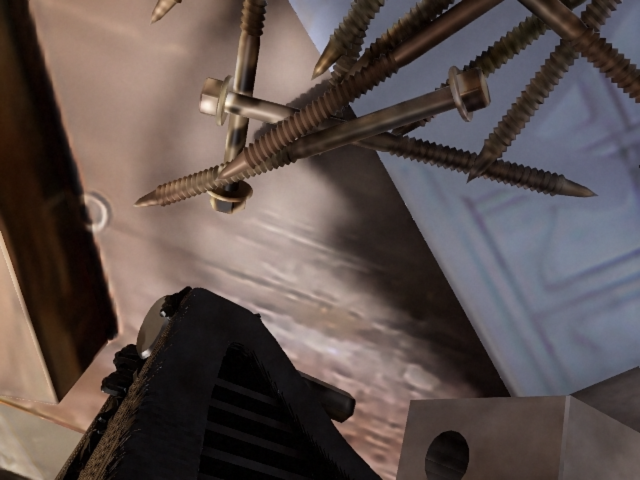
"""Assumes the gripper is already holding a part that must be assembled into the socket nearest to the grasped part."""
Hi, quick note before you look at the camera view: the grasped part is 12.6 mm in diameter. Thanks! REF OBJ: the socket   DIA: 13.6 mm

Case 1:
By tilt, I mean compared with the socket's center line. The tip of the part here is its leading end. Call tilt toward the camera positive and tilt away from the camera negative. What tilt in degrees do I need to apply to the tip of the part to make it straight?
-2°
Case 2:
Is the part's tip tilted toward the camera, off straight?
Yes.
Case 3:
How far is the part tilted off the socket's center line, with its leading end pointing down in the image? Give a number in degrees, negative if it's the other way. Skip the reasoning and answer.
1
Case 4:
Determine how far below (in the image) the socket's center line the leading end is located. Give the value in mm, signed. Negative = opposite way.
-2
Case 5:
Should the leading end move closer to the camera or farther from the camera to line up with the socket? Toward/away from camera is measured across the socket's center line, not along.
Closer
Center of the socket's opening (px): [446, 459]
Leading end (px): [348, 409]
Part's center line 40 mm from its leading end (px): [184, 338]
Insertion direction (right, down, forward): [0.76, 0.43, 0.49]
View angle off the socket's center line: 44°
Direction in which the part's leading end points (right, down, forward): [0.77, 0.43, 0.46]
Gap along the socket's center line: 30 mm
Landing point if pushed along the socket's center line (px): [444, 449]
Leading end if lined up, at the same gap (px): [349, 419]
